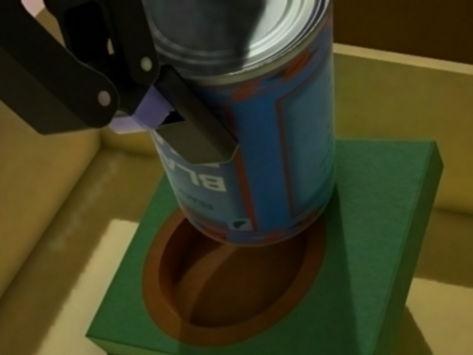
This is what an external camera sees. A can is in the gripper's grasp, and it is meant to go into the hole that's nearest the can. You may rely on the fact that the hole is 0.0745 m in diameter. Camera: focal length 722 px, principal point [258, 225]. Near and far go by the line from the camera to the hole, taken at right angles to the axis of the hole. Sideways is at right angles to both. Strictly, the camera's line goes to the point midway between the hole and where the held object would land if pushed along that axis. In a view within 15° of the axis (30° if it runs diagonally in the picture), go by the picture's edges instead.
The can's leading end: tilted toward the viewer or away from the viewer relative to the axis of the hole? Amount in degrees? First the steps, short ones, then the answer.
Leading end at [254, 175]
50 mm back along its center line: [241, 108]
If it were straight, that would be at [206, 102]
The difference has a component of 20.1 px toward the viewer
At about 1.6 px/mm, that's 20.1 / 1.6 = 12.6 mm
Its rear end leans asin(12.6 / 50) = 15° that way, so its leading end points away from the viewer
Answer: away, 15 degrees
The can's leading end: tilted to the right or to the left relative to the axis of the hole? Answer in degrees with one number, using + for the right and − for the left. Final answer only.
-11
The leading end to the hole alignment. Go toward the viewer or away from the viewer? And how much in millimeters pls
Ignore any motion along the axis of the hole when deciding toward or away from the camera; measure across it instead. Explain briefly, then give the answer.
Leading end at [254, 175], hole at [230, 253]
Gap along the axis ≈ 15.4 mm
Pushed straight in, it lands at [267, 195]
Its miss has a component of 25.1 px away from the viewer
Scale that way ≈ 1.59 px/mm
Offset = 25.1 / 1.59 = 15.8 mm
Answer: toward, 15.8 mm
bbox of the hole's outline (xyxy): [158, 187, 306, 327]
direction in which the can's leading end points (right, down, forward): [0.10, 0.47, 0.87]
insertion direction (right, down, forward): [0.39, 0.54, 0.75]
